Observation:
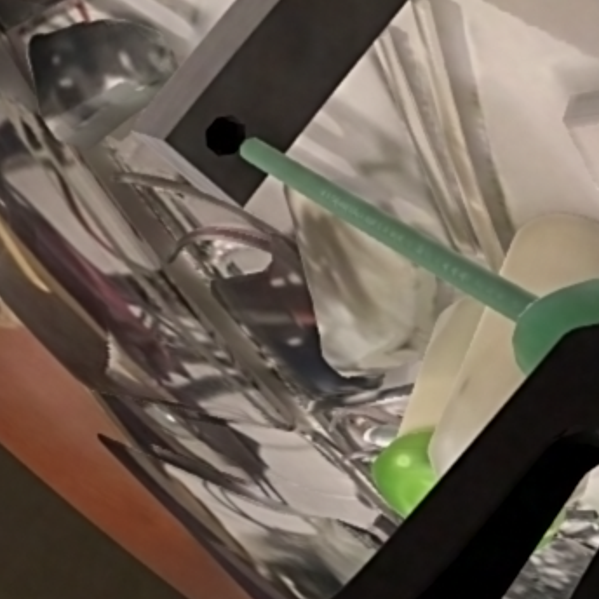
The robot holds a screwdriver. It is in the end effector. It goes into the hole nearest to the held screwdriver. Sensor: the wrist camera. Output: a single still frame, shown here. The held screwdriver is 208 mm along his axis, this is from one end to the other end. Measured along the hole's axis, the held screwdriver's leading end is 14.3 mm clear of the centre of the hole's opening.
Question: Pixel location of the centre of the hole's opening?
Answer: (225, 135)
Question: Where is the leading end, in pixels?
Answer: (250, 148)
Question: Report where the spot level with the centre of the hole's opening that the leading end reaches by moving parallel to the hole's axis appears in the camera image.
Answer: (232, 143)
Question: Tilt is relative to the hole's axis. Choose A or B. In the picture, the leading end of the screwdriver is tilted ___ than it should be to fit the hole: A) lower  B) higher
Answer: B
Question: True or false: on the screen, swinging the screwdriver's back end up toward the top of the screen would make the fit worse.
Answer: False
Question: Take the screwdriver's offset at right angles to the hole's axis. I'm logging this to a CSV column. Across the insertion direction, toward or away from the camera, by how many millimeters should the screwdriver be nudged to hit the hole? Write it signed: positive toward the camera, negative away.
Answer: 2.0
